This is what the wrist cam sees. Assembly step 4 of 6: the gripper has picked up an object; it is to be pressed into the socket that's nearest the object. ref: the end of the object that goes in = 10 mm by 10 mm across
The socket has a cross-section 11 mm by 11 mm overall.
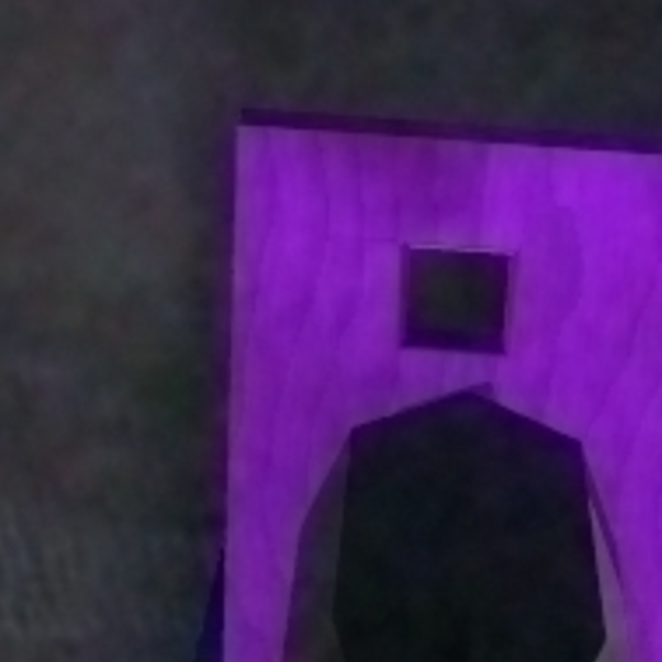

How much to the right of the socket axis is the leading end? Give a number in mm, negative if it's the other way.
+0.4
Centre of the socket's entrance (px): (457, 302)

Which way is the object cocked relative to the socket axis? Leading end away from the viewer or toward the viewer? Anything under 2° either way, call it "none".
none

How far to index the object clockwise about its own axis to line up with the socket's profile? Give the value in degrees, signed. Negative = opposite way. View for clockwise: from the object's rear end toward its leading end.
+23

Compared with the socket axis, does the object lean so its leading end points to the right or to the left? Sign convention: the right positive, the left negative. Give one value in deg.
-1
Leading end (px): (458, 423)

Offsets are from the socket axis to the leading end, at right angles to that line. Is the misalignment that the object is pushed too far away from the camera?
Yes
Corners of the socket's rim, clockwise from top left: (407, 247), (516, 254), (507, 356), (400, 348)
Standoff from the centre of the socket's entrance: 24.8 mm
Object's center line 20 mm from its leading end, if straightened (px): (455, 512)
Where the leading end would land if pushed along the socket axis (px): (460, 333)
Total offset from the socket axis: 3.7 mm
